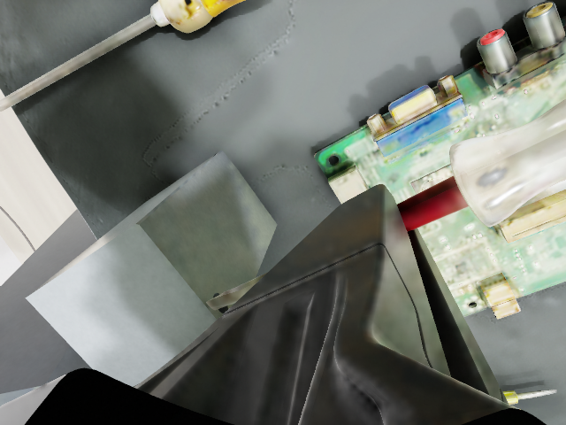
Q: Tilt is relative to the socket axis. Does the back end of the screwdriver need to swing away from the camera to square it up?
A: Yes

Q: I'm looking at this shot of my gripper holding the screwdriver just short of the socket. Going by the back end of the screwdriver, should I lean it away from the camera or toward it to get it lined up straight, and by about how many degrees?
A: Away from the camera, 11°

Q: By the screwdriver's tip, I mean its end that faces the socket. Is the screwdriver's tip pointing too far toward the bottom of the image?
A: No

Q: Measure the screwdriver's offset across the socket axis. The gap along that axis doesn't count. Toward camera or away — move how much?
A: 5.8 mm away from the camera.

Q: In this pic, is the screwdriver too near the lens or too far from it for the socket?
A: Too near

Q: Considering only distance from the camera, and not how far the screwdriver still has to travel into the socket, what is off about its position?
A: It is too close to the camera
